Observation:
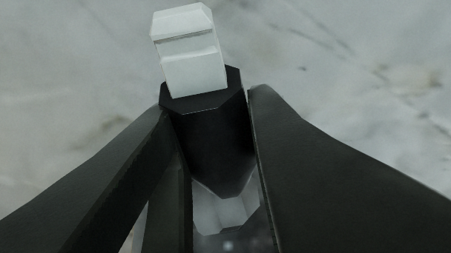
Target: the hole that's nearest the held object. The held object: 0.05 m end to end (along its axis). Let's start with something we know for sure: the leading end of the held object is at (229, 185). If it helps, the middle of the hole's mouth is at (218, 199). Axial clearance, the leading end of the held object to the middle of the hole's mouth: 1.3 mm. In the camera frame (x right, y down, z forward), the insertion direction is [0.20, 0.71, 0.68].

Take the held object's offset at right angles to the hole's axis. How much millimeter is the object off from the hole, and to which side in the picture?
3.7 mm to the right
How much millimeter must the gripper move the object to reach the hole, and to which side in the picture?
3.7 mm to the left
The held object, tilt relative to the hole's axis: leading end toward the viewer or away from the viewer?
toward
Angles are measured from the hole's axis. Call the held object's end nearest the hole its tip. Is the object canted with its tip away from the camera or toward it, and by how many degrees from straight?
Tip toward the camera, 2.5°
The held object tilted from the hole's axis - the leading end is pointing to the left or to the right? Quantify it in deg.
left, 0.9°
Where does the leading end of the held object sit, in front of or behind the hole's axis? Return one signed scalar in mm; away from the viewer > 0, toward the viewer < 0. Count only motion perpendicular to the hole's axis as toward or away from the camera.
2.2
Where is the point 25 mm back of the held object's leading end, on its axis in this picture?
(207, 112)
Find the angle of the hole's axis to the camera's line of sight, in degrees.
39.2°
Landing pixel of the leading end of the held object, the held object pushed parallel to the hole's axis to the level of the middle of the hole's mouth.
(230, 188)
